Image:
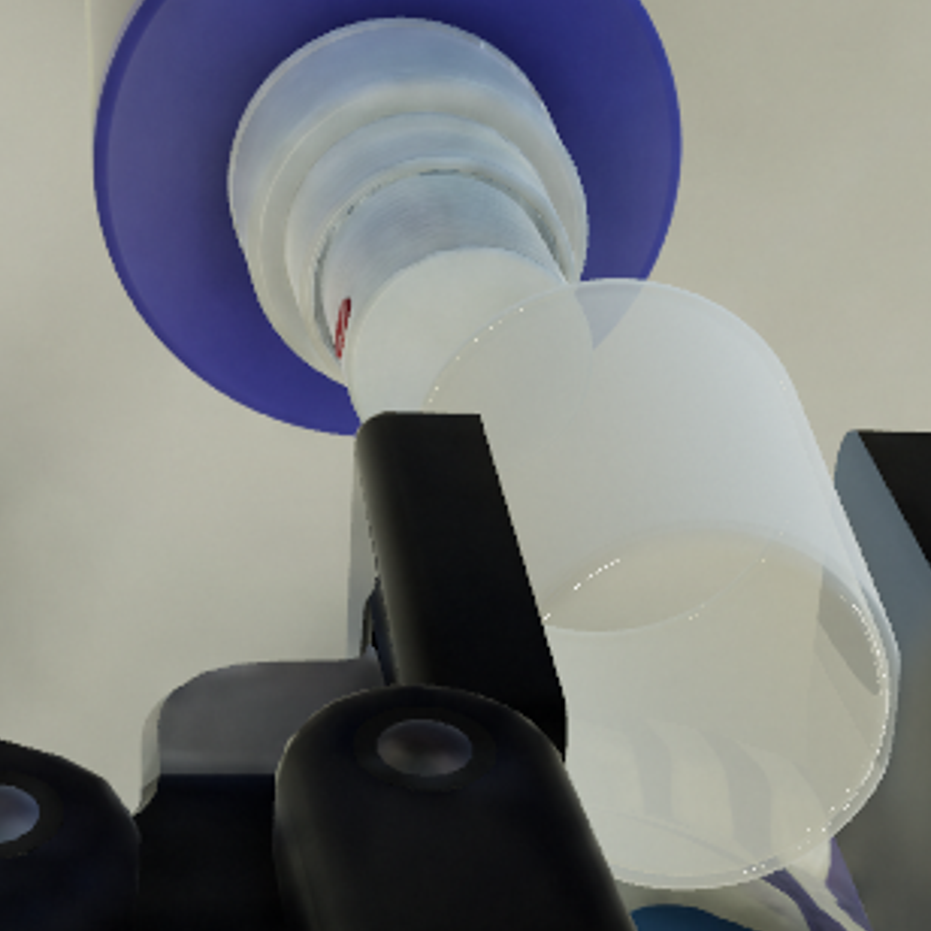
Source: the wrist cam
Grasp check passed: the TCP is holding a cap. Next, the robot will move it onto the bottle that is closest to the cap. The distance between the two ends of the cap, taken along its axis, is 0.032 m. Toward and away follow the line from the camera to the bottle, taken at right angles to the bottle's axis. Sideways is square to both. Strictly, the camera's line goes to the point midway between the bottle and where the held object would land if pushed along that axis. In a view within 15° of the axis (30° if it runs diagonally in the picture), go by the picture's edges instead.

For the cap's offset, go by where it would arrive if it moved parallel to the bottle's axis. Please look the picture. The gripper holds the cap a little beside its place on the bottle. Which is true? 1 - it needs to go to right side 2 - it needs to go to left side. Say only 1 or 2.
2
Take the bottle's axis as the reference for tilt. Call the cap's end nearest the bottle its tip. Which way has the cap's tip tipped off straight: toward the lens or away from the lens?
Toward the lens, by 2.0°.
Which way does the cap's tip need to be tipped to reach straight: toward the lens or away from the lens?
Away from the lens, by 2.0°.
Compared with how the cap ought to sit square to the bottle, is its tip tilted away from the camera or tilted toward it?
Toward it
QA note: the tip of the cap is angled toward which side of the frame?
Right
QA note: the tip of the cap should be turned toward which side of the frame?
Left
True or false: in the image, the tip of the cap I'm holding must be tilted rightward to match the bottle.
False
